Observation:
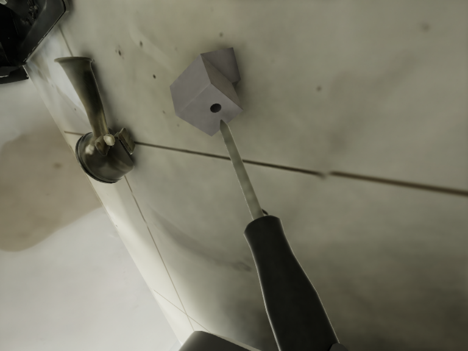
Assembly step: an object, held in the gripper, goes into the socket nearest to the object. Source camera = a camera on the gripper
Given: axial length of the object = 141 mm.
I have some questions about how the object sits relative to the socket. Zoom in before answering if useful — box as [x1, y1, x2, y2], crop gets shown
[190, 80, 290, 180]
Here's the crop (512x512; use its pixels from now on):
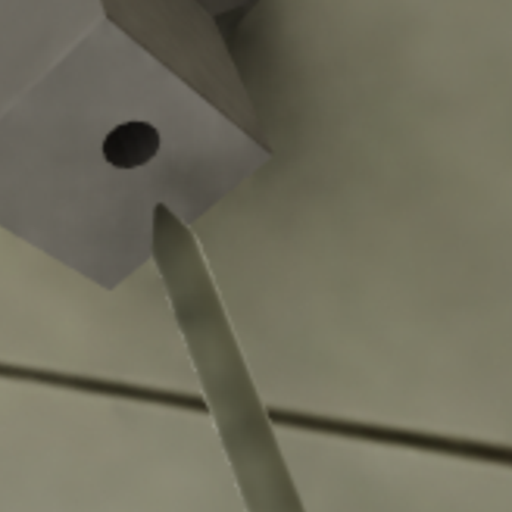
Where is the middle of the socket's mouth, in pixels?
[131, 145]
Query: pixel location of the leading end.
[159, 207]
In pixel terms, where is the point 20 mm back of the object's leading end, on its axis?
[213, 348]
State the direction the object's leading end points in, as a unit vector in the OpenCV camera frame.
[-0.29, -0.81, 0.52]
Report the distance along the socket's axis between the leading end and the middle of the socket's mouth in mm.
6.7 mm
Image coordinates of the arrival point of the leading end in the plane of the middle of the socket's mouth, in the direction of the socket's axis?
[144, 164]
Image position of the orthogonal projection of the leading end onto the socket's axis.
[146, 187]
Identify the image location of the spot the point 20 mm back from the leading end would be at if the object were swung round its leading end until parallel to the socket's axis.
[210, 348]
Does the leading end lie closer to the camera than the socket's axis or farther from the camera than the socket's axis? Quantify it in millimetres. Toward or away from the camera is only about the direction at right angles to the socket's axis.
3.2 mm farther
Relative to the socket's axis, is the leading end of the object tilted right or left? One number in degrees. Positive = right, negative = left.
-1
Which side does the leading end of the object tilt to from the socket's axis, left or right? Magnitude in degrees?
1° left
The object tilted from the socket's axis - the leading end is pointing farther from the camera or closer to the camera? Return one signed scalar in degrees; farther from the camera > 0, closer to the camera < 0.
0
